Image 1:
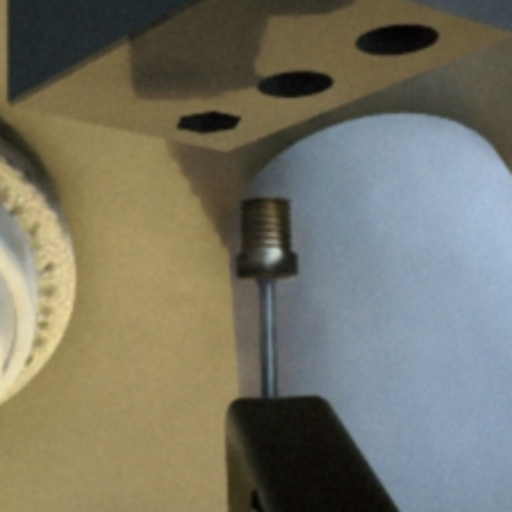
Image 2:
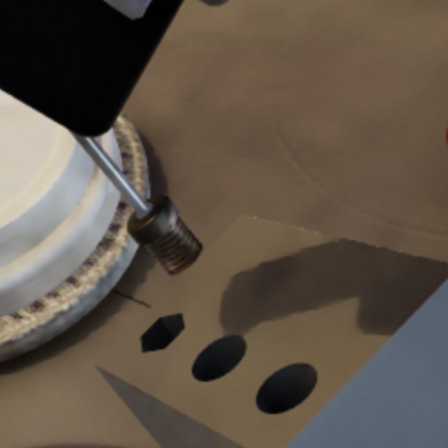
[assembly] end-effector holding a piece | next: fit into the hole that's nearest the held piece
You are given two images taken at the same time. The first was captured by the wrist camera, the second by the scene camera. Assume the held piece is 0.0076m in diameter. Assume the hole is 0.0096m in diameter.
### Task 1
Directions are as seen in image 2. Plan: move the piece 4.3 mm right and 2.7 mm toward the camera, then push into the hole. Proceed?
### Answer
Not yet. That move goes the wrong way. Tilt the piece's tail end 4° right and 4° toward the camera, pivoting on its leading end. Move the piece 4.3 mm left and 2.7 mm toward the camera. Then slide it straight in.
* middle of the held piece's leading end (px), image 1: [265, 202]
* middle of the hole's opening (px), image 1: [295, 84]
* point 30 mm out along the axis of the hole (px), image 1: [306, 315]
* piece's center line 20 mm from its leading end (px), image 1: [268, 363]
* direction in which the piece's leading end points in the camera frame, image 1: [0.00, -0.99, 0.13]
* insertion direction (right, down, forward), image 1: [0.00, -0.97, 0.23]
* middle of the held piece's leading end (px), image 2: [184, 258]
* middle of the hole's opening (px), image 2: [218, 358]
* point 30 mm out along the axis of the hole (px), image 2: [113, 211]
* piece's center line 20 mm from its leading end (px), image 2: [99, 156]
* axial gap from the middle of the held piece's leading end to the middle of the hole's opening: 16.0 mm
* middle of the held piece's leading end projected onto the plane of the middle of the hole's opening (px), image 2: [236, 333]
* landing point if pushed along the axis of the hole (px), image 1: [259, 80]
